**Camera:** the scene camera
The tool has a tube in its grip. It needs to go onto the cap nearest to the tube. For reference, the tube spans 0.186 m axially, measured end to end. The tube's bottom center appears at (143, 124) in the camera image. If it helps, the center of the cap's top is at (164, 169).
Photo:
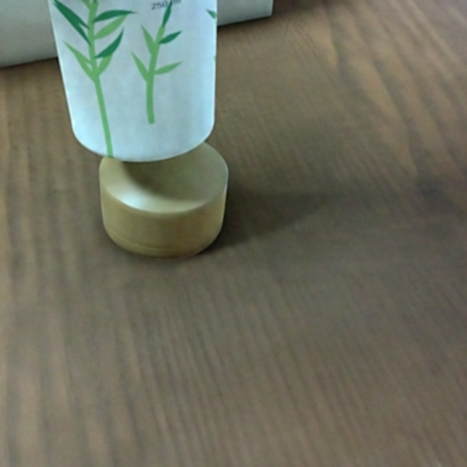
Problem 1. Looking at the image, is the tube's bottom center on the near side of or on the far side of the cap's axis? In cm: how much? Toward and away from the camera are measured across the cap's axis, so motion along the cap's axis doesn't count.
0.22 cm to the near side
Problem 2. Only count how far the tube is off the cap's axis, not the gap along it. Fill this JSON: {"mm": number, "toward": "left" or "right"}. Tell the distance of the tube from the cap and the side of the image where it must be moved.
{"mm": 7.3, "toward": "right"}
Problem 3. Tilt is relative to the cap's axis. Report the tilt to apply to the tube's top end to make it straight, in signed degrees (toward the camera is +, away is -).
+5°
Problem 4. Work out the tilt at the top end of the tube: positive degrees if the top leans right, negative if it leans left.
-3°
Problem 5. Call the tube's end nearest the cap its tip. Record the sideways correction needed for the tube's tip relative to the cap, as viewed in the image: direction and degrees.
Left, 3°
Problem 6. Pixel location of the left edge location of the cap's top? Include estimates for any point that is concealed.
(98, 168)
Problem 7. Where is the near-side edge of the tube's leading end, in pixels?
(142, 163)
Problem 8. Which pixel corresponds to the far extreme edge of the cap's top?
(163, 130)
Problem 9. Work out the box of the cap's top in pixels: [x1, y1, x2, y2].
[98, 130, 228, 212]
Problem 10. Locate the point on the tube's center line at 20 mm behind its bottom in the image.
(140, 73)
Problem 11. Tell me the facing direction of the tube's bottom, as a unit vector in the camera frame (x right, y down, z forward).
[-0.01, 0.78, 0.62]
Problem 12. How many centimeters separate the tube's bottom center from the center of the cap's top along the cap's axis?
2.17 cm
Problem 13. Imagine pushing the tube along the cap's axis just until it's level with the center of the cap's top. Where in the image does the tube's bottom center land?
(144, 172)
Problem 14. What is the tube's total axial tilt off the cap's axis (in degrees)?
6
